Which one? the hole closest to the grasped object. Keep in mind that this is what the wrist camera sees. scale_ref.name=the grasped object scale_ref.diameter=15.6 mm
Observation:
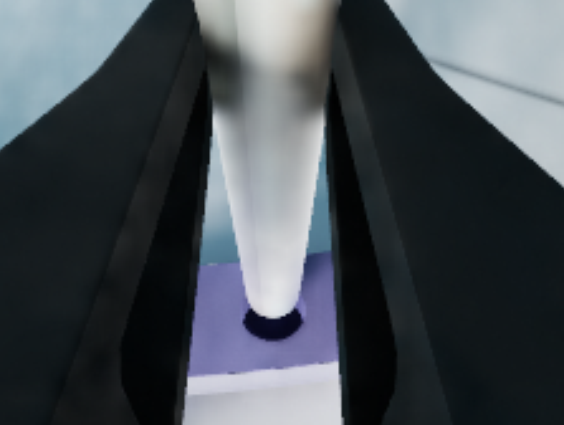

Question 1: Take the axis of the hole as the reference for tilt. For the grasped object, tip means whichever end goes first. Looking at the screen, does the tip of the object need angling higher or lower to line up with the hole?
Lower
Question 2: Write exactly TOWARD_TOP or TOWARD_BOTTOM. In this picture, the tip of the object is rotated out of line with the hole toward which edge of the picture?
TOWARD_TOP
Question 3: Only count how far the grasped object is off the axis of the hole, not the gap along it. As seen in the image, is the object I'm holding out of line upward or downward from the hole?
upward
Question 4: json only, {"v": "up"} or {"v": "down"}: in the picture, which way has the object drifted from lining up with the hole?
{"v": "up"}
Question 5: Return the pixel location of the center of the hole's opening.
[272, 310]
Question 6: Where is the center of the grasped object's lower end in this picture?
[272, 293]
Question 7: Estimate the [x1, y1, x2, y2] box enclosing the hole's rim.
[239, 280, 305, 341]
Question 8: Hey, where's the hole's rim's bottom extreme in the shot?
[272, 341]
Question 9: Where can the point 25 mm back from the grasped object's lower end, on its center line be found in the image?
[272, 279]
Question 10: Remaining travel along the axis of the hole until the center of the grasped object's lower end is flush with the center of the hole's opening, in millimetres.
Hard to tell from nearly end-on: probably 0 to 16 mm. A look from the side would help.
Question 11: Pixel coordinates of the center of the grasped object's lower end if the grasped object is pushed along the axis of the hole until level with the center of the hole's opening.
[273, 294]
